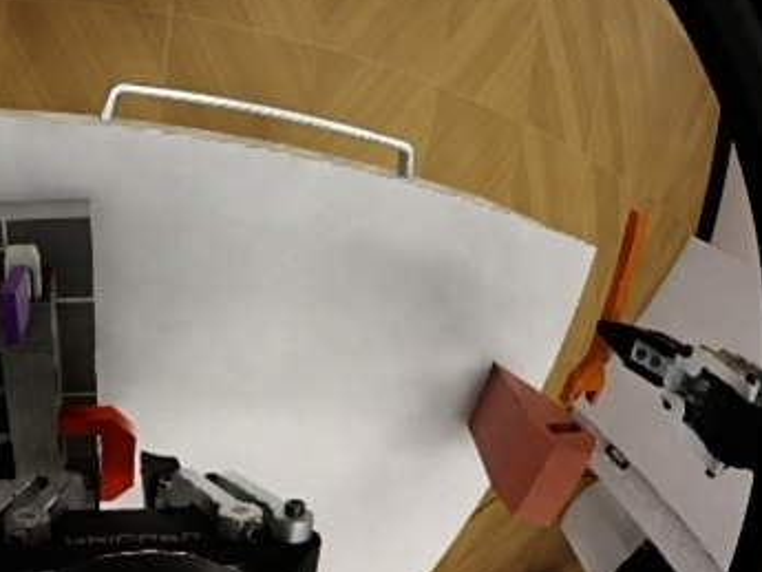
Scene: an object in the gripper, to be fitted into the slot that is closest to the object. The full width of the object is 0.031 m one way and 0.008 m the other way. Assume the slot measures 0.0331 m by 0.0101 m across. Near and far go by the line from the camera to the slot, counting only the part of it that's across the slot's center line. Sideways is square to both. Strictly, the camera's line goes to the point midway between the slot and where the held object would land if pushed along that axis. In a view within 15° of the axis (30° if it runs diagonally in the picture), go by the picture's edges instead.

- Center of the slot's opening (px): (564, 427)
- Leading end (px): (577, 402)
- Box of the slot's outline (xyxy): [544, 421, 583, 434]
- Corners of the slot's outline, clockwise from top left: (544, 424), (573, 421), (583, 431), (554, 434)
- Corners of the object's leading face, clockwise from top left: (557, 398), (588, 398), (595, 405), (565, 406)
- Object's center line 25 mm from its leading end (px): (593, 364)
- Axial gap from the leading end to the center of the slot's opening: 17.9 mm
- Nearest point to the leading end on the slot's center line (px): (577, 402)
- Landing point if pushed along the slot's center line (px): (564, 428)
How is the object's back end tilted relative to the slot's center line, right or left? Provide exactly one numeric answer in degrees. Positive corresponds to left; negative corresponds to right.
1
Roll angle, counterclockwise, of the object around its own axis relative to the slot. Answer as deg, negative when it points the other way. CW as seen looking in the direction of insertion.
-5
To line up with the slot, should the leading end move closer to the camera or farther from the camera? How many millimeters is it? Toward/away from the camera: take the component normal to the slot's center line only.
Unclear from this view: somewhere between 7.0 mm closer and 8.0 mm farther. I'd look again from closer, or from another side.
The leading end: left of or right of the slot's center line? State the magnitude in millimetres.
0.2 mm right
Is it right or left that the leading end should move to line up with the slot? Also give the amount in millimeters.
0.2 mm left
